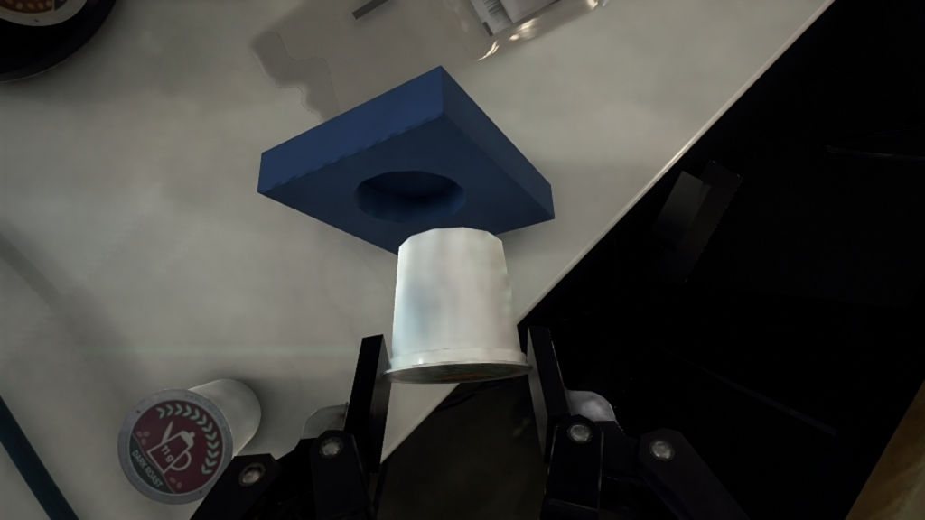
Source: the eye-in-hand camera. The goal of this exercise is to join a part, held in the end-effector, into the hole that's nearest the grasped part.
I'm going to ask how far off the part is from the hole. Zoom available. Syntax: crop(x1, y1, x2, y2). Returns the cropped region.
crop(250, 40, 590, 380)
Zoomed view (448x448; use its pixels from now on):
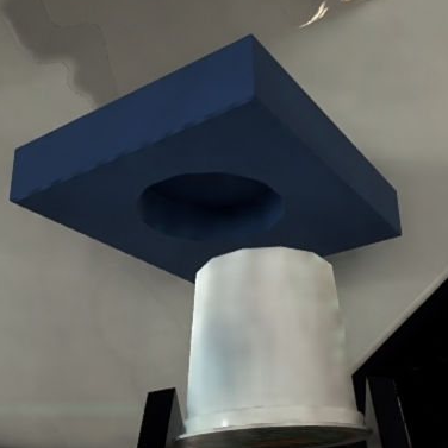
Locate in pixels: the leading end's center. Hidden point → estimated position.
(264, 272)
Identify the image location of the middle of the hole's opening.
(211, 210)
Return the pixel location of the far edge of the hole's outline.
(214, 241)
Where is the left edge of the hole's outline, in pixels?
(135, 211)
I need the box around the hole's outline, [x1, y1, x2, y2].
[134, 172, 283, 241]
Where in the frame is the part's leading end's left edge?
(196, 275)
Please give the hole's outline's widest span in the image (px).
149 px
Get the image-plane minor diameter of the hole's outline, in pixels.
69 px
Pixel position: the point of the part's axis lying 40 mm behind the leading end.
(271, 419)
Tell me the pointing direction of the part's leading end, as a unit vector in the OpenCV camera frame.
[-0.05, -0.94, 0.35]
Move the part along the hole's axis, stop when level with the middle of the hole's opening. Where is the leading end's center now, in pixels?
(262, 223)
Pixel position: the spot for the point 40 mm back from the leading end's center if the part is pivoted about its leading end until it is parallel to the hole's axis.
(270, 419)
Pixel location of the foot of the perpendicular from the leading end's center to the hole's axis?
(211, 261)
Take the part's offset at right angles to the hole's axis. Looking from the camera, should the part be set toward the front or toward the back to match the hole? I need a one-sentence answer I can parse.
It should be set toward the front.
